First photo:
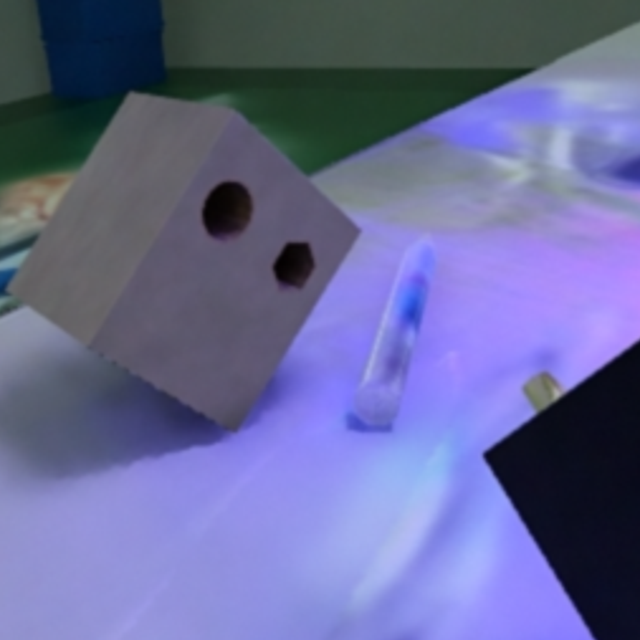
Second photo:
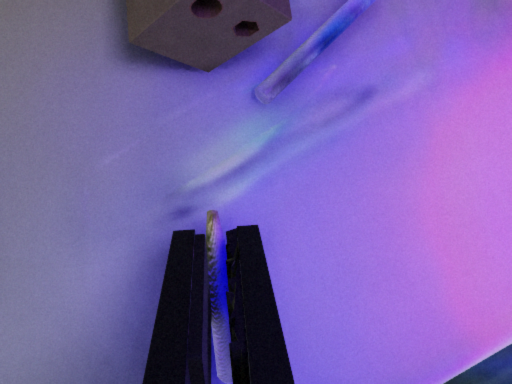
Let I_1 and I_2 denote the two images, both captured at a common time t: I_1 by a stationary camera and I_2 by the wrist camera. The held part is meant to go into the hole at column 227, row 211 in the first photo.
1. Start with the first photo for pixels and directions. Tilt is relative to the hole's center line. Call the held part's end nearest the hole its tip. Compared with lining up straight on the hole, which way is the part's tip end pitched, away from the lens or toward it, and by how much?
Toward the lens, 16.5°
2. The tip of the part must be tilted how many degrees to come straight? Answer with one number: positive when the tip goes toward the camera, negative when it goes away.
-16.5°
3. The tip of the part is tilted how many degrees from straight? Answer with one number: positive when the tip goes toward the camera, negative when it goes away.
+16.5°
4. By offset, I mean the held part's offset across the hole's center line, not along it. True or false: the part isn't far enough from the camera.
True
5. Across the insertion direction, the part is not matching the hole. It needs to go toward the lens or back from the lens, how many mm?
Back from the lens, 2.0 mm.
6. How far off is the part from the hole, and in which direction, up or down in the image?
6.7 mm down
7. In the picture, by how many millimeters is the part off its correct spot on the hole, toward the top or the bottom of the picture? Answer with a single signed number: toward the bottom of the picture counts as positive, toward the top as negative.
+6.7 mm
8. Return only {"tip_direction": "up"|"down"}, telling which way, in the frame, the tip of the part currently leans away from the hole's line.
{"tip_direction": "up"}
